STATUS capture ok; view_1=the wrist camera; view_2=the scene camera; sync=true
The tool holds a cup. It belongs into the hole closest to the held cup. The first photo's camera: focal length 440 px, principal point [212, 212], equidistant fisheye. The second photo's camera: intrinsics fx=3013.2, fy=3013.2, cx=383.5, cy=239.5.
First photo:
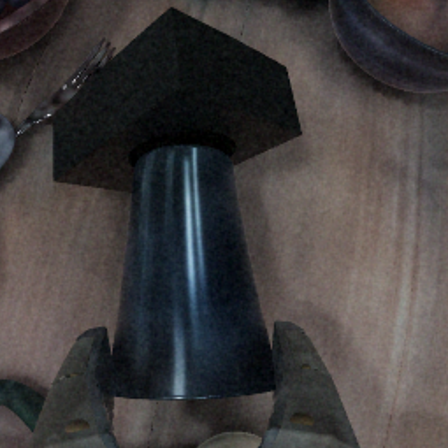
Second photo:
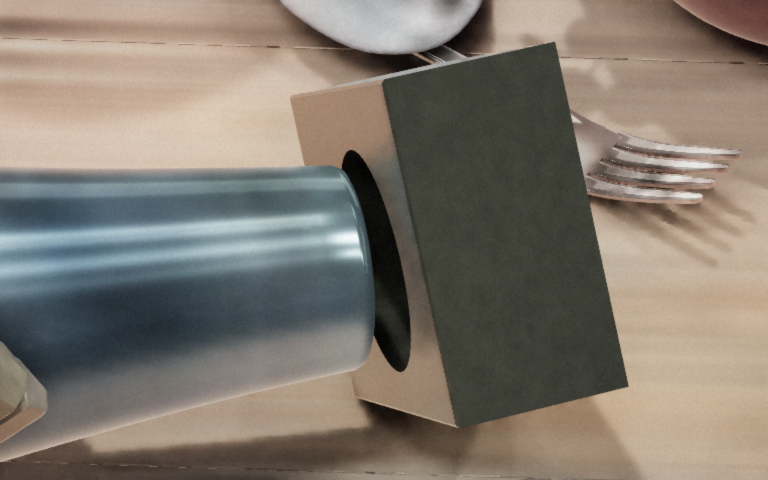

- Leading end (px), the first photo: [183, 164]
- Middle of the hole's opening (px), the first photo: [182, 154]
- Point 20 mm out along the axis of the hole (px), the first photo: [186, 193]
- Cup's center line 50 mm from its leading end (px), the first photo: [186, 265]
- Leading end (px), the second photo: [353, 266]
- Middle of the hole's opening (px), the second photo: [374, 261]
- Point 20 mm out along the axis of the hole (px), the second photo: [293, 280]
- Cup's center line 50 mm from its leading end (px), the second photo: [142, 291]
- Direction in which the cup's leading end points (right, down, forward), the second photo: [0.97, -0.11, 0.21]
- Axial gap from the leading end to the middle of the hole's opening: 5 mm
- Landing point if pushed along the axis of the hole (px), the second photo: [375, 261]
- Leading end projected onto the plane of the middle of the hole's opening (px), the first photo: [182, 154]

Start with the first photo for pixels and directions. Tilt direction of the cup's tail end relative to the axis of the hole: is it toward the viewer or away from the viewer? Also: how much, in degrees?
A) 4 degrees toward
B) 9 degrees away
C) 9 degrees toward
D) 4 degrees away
A

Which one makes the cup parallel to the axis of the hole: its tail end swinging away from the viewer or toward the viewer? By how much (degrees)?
Away, 4 degrees

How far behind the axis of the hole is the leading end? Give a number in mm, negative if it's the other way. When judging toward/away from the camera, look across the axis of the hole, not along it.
0

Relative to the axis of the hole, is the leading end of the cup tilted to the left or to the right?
Right

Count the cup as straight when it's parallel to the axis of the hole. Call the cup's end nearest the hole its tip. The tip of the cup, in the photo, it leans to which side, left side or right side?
right

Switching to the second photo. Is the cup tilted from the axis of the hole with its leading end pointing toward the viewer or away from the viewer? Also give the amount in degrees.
0 degrees
